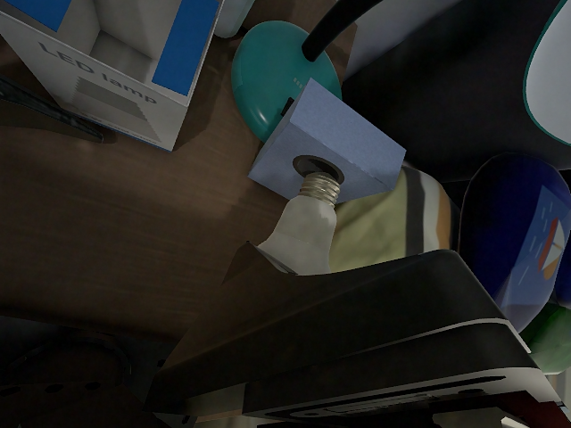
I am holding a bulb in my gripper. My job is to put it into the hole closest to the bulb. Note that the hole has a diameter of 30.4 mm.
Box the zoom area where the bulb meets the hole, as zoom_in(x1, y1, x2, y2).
zoom_in(240, 110, 420, 290)
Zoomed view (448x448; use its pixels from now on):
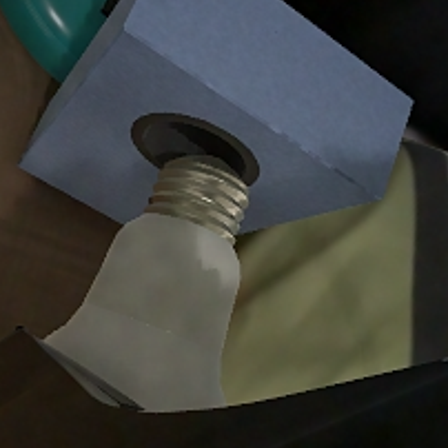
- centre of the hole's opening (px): (193, 154)
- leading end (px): (212, 161)
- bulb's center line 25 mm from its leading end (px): (181, 245)
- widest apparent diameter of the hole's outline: 109 px
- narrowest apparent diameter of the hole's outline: 51 px
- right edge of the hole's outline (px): (244, 175)
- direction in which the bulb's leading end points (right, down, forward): [0.36, -0.92, 0.14]
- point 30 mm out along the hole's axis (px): (153, 249)
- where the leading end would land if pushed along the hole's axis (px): (213, 158)
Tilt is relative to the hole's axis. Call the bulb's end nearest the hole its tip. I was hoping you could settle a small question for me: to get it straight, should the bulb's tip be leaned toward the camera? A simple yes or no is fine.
No
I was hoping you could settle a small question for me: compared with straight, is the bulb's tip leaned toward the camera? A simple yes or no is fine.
Yes
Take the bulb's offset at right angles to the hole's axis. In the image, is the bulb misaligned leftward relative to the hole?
No
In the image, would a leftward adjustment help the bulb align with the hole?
Yes
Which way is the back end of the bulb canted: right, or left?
It's canted right.
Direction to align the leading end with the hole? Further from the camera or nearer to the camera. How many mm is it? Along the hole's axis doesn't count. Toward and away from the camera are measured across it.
2.4 mm further
